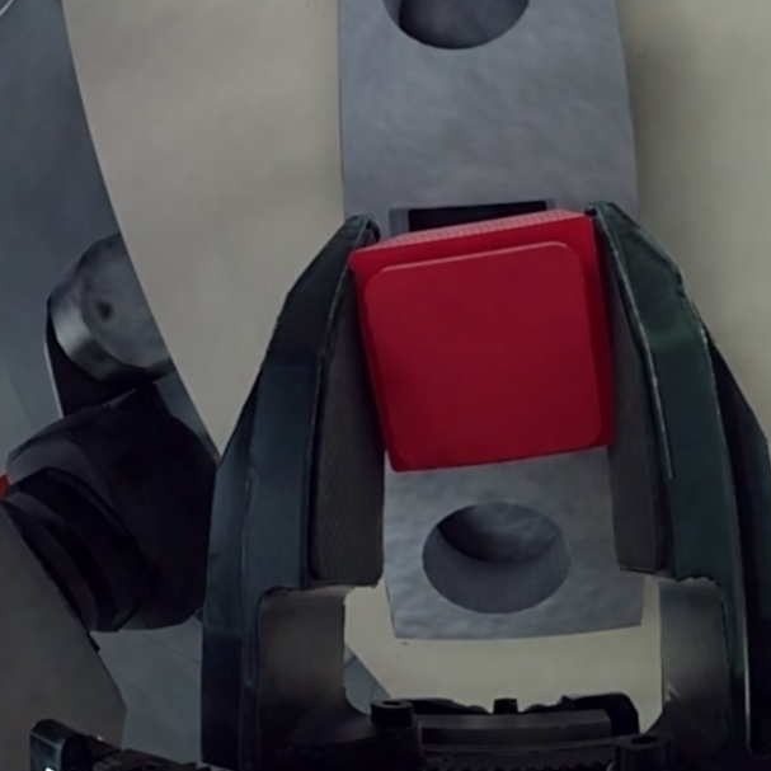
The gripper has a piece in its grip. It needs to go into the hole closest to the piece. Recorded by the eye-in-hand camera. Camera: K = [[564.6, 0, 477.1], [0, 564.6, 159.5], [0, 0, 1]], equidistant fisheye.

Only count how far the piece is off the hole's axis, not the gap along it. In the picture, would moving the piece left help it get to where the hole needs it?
Yes

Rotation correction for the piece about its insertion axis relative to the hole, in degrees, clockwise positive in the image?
+5

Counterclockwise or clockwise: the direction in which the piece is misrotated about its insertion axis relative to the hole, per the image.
counterclockwise

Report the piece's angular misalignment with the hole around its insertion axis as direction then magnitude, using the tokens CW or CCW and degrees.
CCW 5

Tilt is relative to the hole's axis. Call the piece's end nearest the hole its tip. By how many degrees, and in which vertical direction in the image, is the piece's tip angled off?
2° up

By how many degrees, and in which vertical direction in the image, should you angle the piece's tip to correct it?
2° down

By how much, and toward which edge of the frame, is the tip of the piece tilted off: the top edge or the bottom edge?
2° toward the top edge

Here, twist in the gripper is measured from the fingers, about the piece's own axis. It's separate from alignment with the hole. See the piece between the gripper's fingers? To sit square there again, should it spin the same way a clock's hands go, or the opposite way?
It should spin the same way as a clock's hands, by 6°.

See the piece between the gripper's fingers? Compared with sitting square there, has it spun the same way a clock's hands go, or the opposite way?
It has spun the opposite way to a clock's hands, by 6°.

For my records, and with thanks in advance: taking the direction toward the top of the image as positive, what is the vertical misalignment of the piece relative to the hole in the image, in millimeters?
-3 mm
